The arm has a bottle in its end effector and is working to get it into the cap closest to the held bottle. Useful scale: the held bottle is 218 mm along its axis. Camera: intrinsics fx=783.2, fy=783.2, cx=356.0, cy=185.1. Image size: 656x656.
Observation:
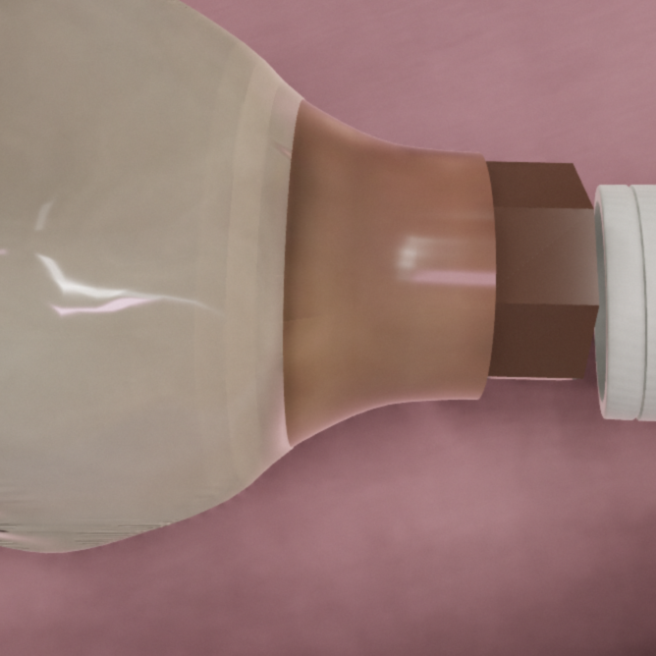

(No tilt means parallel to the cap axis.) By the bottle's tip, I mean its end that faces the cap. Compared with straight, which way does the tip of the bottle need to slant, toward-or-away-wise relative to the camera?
Toward the camera

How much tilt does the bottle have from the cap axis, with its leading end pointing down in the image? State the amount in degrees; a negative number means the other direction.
+1

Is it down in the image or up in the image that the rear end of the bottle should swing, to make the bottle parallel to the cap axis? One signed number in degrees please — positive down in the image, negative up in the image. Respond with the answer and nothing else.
+1

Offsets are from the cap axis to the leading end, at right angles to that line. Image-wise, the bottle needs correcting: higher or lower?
Lower

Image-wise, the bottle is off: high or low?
High

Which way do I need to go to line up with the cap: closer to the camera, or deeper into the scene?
Deeper into the scene.

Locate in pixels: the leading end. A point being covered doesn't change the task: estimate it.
[566, 273]

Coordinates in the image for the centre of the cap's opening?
[599, 299]

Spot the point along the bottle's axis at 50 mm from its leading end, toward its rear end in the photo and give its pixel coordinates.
[136, 262]

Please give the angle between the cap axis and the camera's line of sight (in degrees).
87°

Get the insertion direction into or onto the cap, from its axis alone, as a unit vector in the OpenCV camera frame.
[0.97, -0.01, -0.24]

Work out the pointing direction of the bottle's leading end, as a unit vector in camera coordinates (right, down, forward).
[1.00, 0.03, -0.01]

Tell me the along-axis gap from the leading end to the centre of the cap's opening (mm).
5 mm

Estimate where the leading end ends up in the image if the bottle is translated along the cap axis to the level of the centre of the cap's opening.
[607, 274]

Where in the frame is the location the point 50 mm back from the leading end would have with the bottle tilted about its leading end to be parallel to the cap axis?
[172, 269]

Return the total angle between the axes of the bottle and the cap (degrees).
14°
